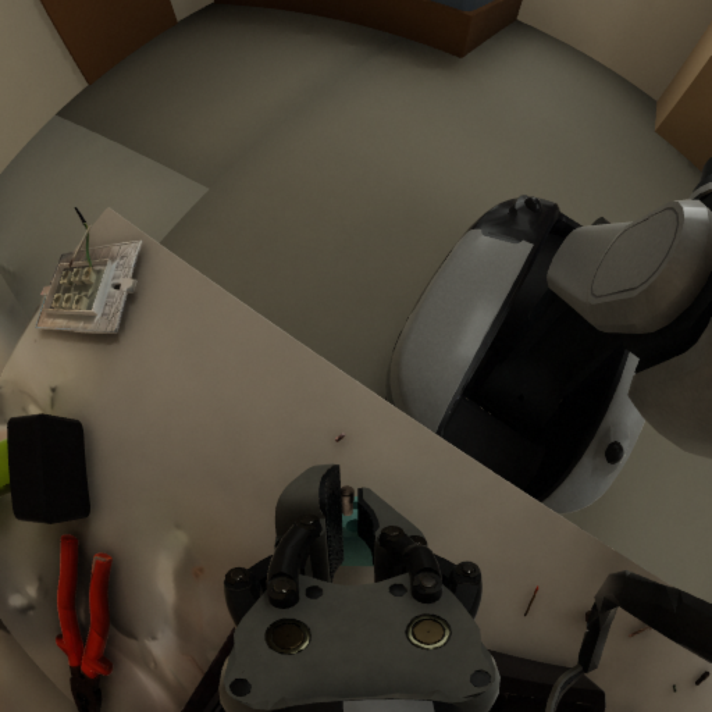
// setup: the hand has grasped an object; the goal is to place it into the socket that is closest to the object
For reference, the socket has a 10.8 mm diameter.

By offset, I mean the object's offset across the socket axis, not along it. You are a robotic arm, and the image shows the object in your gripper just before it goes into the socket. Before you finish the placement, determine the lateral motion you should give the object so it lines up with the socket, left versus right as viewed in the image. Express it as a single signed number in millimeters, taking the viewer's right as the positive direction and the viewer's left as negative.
+3.7 mm
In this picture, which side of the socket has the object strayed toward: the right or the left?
It has strayed toward the left.
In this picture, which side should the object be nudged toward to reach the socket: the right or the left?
It should be nudged toward the right.
